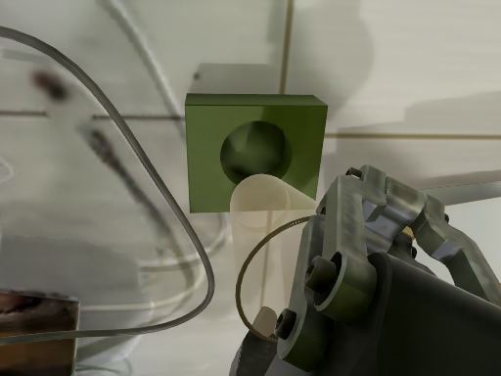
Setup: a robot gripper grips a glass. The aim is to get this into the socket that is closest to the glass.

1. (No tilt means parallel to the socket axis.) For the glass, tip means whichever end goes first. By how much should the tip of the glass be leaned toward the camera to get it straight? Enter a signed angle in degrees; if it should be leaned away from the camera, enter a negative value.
3.2°
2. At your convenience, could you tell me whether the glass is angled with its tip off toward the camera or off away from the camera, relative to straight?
Away
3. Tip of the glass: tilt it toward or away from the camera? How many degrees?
Toward, 3.2°
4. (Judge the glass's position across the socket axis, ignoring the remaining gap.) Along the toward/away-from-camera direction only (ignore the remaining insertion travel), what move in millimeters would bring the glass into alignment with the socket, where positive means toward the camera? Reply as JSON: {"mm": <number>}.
{"mm": 29.1}
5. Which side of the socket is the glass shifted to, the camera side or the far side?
The far side, 29.1 mm.
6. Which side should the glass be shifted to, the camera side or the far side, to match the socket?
The camera side, 29.1 mm.
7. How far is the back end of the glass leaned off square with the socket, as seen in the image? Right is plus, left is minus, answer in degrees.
6.7°
